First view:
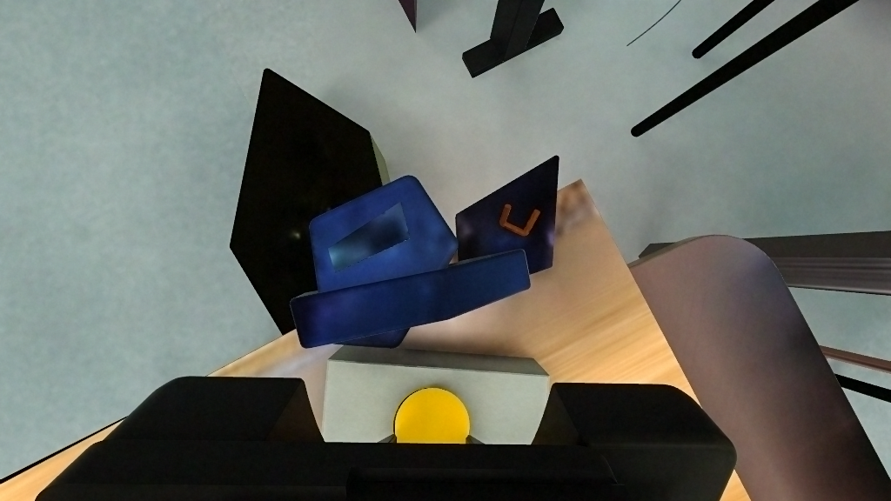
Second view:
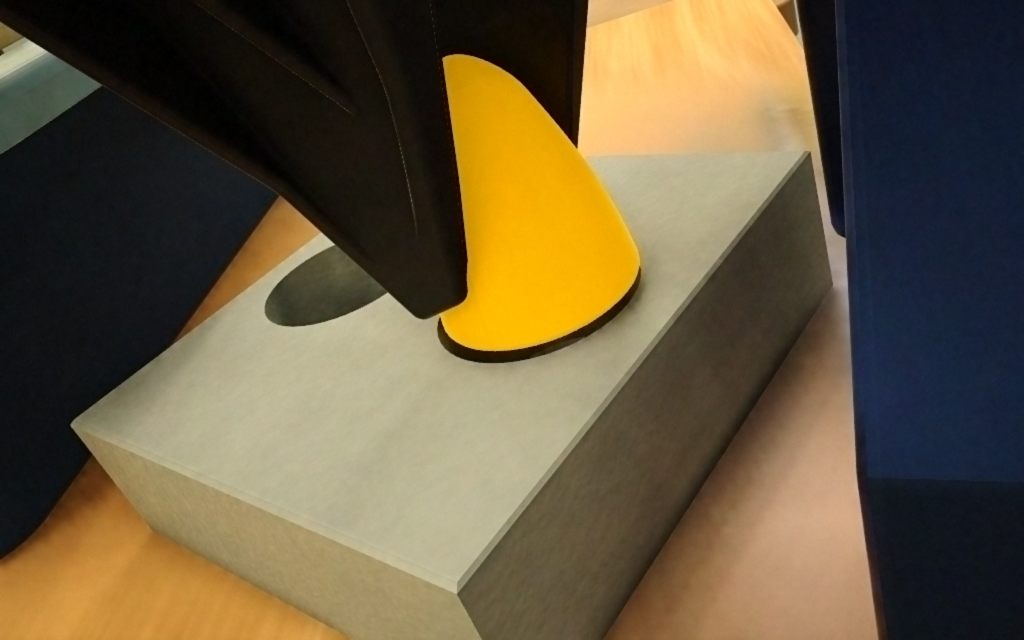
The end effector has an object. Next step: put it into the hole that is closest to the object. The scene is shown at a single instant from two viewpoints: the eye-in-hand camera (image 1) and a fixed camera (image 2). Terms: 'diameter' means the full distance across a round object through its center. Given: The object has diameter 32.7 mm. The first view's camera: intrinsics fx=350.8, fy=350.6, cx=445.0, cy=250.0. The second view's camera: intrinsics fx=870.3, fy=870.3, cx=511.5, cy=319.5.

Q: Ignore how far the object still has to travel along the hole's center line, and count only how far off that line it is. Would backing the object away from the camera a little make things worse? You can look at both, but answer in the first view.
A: No
